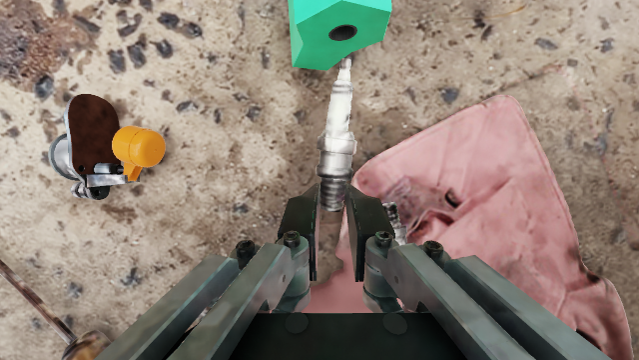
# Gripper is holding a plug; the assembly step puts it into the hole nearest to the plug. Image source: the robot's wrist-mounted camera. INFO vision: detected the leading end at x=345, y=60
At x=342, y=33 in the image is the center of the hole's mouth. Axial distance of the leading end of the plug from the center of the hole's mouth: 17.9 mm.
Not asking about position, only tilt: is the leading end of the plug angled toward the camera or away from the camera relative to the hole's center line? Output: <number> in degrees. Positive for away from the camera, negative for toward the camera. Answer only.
-6
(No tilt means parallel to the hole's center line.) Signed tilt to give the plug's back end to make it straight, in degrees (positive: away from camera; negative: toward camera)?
-6°
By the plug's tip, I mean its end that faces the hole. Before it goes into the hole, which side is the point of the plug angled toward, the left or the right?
It's angled toward the right.
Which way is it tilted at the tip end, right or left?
right
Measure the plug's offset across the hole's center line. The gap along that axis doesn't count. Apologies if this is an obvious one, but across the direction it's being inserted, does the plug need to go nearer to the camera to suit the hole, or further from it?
further
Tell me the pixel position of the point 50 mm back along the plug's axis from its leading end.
x=333, y=159
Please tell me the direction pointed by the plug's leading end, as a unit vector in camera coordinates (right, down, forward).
[0.12, -0.98, -0.18]
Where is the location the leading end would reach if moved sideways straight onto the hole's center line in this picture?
x=344, y=67
